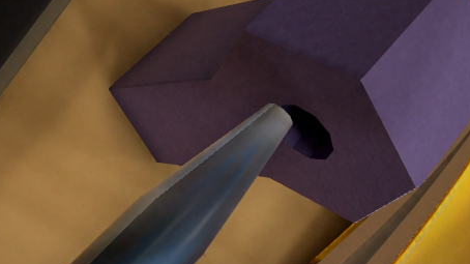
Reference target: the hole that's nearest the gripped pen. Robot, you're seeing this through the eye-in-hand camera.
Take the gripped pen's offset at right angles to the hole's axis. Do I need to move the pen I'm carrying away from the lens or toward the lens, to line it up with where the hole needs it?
I need to move it away from the lens.
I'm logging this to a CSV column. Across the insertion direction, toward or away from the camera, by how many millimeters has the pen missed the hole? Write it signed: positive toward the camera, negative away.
5.8
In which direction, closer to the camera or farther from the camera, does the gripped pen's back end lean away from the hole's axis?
Farther
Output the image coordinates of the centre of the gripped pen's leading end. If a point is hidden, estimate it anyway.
x=279, y=114
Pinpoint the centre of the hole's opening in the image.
x=302, y=132
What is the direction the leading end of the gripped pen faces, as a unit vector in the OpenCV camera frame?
[0.67, -0.67, 0.32]
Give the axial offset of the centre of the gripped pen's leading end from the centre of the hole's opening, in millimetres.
4.0
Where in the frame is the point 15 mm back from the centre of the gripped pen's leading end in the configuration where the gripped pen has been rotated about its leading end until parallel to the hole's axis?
x=202, y=196
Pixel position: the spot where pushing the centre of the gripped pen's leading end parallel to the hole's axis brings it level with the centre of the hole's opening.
x=298, y=94
